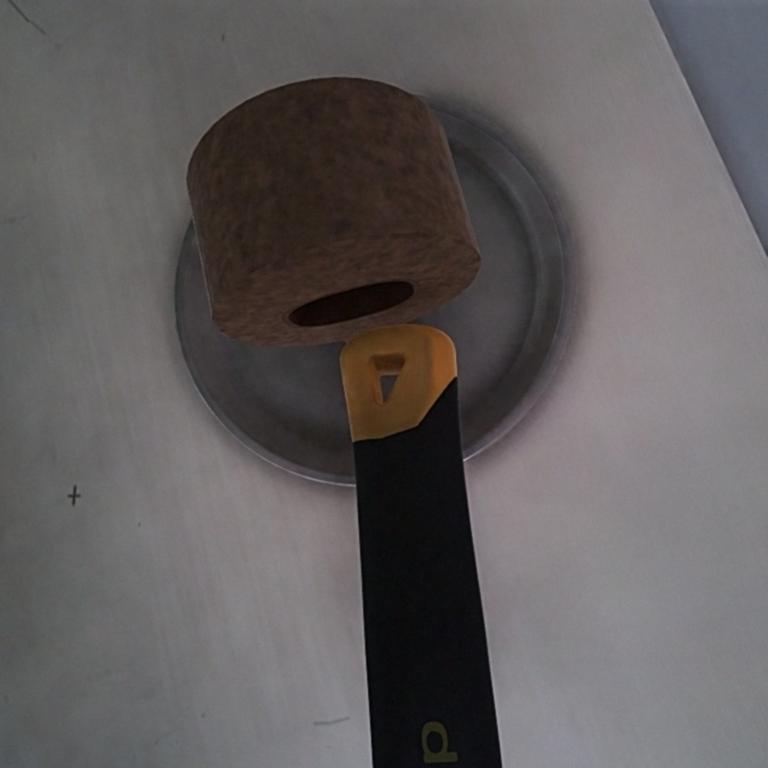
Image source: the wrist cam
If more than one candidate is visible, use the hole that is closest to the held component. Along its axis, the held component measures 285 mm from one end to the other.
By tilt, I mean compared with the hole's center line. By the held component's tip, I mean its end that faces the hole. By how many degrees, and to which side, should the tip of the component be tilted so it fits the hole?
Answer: 9.2° to the left

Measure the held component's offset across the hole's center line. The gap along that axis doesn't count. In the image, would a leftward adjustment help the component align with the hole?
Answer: Yes

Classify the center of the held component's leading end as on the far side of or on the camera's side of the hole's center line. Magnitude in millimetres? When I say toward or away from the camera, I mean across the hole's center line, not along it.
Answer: 3.7 mm to the far side

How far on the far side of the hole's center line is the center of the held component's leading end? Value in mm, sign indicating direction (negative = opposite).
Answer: 3.7

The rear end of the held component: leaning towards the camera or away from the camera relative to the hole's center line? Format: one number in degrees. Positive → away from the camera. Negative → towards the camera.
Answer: -8.3

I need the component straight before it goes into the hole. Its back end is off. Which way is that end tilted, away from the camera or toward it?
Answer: Toward the camera.
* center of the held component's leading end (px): (395, 333)
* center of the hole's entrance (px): (352, 305)
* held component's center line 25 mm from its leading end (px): (401, 408)
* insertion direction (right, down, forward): [-0.24, -0.96, 0.13]
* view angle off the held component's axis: 67.8°
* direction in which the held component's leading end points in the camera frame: [-0.07, -0.96, 0.26]
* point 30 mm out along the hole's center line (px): (373, 396)
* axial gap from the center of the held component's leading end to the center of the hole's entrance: 11.4 mm
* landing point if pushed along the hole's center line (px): (386, 300)
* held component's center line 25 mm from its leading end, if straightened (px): (413, 408)
